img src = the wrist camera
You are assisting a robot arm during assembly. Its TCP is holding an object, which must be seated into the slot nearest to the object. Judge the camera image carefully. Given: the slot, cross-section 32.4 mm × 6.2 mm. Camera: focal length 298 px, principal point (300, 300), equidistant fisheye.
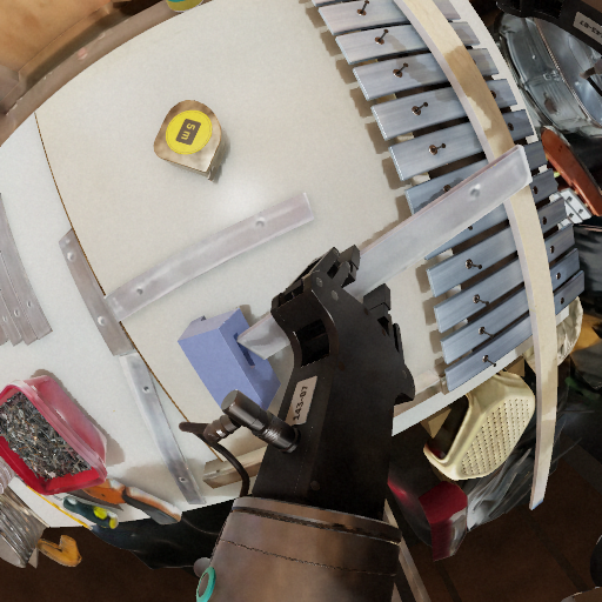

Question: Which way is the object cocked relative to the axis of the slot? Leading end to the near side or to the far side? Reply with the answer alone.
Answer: Far side
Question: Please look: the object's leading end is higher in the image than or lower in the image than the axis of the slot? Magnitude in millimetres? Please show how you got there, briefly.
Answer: Leading end at (250, 349), slot at (244, 351)
Gap along the axis ≈ 3.8 mm
Pushed straight in, it lands at (247, 349)
Its miss has a component of 0.6 px toward the top of the picture
Scale that way ≈ 1.24 px/mm
Offset = 0.6 / 1.24 = 0.5 mm
Answer: Higher, 0.5 mm
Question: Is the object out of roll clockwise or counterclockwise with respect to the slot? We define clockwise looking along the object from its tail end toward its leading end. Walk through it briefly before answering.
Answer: Across its leading end, its midline runs from (236, 339) to (264, 357)
Matched to the slot, that would run from (238, 334) to (263, 363)
So it's rolled about 25° counterclockwise
Answer: Counterclockwise
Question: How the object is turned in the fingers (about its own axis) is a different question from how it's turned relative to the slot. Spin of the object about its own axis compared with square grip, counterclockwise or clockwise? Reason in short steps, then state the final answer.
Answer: Across its leading end, its midline runs from (236, 339) to (264, 357)
Square in the fingers, that would run from (236, 336) to (263, 360)
So it's rolled about 14° counterclockwise
Answer: Counterclockwise
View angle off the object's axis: 53°
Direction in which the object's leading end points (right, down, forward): [-0.75, 0.51, 0.41]
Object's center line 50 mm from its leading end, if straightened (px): (305, 335)
